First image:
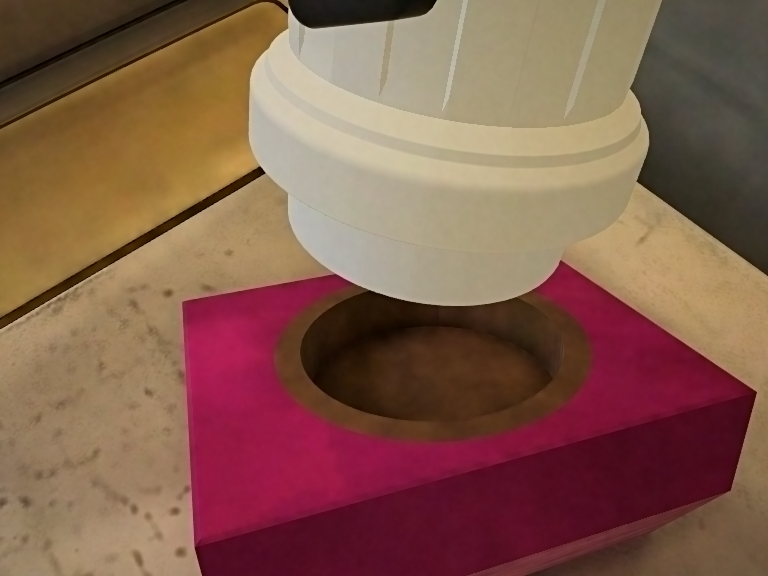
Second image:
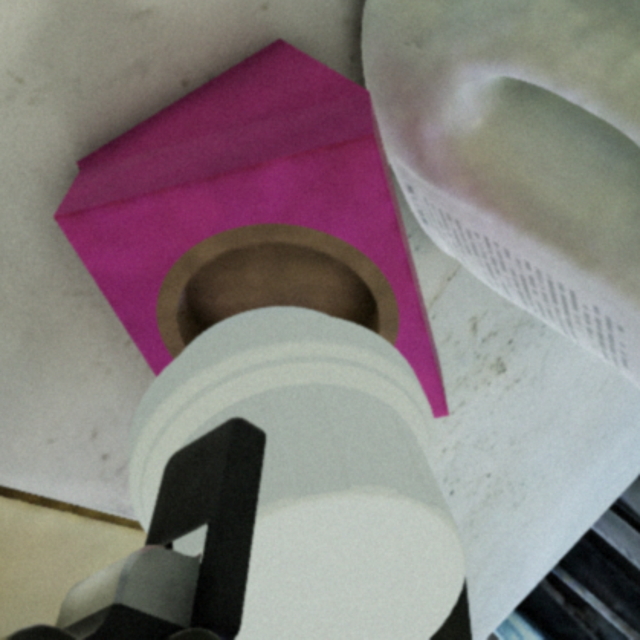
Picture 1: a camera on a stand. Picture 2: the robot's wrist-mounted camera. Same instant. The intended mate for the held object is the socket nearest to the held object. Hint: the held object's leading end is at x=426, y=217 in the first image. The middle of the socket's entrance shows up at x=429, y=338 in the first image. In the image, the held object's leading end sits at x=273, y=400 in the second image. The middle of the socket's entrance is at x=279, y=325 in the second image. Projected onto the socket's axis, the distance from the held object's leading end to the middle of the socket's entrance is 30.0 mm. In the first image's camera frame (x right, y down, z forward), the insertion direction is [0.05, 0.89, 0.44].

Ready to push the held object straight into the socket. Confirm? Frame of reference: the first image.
Not yet. Swing the held object's tail end 10.4° left and 12.0° away from the camera, pivoting on its leading end. Then slide it straight in.
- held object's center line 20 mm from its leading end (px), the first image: x=443, y=128
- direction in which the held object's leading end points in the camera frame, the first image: [-0.12, 0.77, 0.62]
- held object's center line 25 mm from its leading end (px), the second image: x=289, y=464
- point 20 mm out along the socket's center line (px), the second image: x=275, y=373
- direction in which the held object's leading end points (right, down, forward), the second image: [-0.25, -0.49, 0.84]
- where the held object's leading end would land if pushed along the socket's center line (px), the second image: x=279, y=326
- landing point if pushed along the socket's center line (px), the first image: x=428, y=339
